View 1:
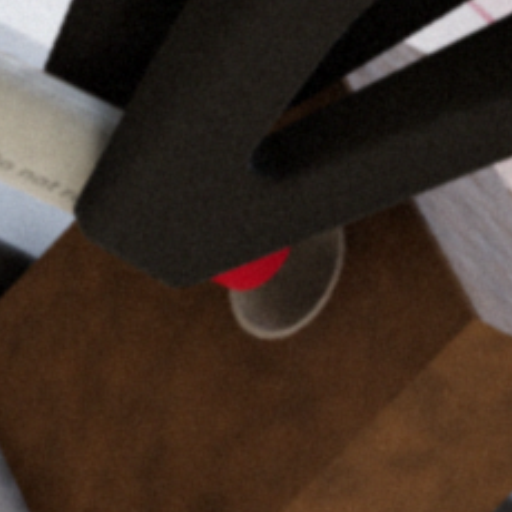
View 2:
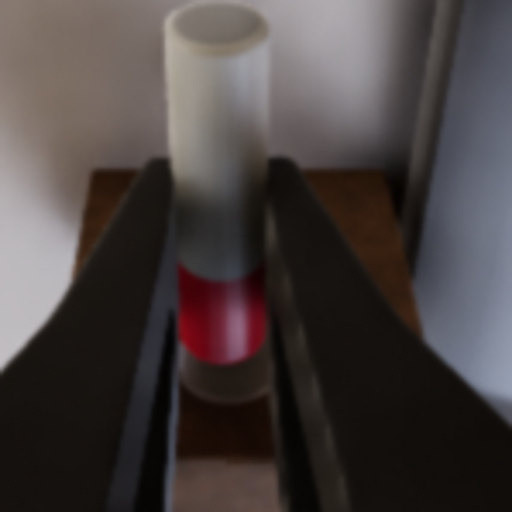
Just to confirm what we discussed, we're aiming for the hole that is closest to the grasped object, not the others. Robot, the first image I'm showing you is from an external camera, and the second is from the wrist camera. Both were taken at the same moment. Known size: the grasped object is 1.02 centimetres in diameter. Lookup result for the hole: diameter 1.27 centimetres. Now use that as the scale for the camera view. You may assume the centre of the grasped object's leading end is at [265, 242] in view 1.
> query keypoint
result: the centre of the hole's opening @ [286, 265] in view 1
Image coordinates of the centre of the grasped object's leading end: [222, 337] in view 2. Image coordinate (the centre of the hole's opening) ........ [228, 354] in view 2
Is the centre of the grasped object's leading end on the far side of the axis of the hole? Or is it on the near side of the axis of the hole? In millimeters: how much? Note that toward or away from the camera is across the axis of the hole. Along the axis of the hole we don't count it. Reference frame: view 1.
Near side, 1.3 mm
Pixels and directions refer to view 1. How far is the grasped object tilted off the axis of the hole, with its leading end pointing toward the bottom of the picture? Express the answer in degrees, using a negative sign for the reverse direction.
0
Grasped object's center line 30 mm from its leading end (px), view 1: [36, 133]
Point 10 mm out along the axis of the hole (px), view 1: [211, 230]
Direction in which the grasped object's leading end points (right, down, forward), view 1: [0.65, 0.30, 0.69]
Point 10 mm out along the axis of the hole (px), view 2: [228, 296]
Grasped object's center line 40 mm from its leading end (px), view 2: [217, 58]
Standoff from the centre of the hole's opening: 4.7 mm
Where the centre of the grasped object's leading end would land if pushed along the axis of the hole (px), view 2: [223, 365]
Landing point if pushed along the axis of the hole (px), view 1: [300, 258]
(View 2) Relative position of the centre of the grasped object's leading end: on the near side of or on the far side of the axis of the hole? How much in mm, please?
Near side, 1.5 mm
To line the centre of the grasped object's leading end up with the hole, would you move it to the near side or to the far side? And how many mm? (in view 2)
Far side, 1.5 mm
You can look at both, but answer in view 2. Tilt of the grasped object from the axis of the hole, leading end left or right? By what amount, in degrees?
0°
